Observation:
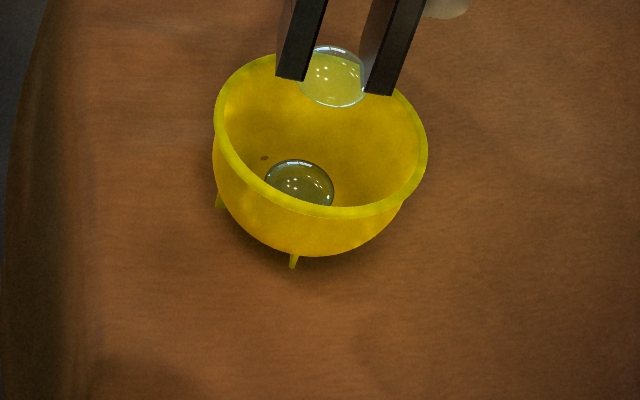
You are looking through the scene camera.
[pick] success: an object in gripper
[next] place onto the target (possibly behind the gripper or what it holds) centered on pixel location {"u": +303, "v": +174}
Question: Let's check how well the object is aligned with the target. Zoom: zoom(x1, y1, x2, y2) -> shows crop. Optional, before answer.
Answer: zoom(190, 20, 430, 260)
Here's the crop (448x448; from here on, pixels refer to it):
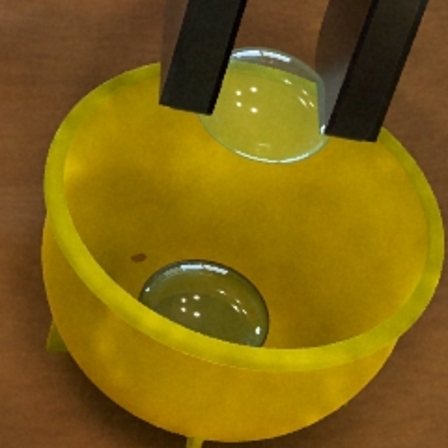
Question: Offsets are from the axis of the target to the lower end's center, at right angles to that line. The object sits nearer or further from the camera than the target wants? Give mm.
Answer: Further, 1.4 mm.
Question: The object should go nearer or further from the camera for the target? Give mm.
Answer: Nearer, 1.4 mm.
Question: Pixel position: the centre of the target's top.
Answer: [212, 288]
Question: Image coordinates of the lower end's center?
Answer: [260, 118]
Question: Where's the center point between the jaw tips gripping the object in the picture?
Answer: [265, 80]
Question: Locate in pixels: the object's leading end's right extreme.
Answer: [326, 142]
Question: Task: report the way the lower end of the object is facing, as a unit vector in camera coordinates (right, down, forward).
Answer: [-0.25, 0.60, 0.76]
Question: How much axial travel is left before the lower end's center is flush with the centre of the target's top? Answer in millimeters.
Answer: 35.3 mm
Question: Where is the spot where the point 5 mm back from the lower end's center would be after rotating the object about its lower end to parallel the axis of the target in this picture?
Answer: [268, 93]
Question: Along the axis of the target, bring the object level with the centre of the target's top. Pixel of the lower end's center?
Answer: [205, 279]
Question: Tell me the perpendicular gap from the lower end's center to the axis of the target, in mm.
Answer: 2.1
